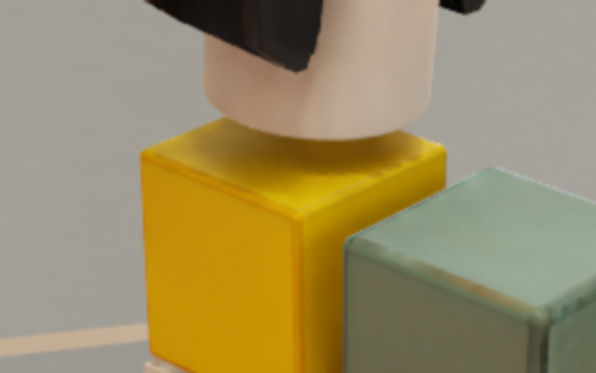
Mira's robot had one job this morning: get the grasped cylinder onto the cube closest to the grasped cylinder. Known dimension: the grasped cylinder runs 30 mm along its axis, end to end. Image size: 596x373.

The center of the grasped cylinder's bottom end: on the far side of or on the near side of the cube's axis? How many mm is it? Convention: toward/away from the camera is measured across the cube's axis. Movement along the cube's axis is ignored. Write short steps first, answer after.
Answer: Leading end at (316, 93), cube at (294, 145)
Gap along the axis ≈ 5.7 mm
Pushed straight on, it lands at (316, 135)
Its miss has a component of 9.7 px to the far side
Scale that way ≈ 3.14 px/mm
Offset = 9.7 / 3.14 = 3.1 mm
So: Far side, 3.1 mm

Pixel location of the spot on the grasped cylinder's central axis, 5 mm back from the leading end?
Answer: (318, 56)

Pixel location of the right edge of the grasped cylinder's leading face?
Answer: (429, 100)

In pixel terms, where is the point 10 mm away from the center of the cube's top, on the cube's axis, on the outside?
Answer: (293, 70)

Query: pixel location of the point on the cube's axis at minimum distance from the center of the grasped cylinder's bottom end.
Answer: (293, 103)

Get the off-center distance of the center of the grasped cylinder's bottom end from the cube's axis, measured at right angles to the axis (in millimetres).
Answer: 4.2 mm
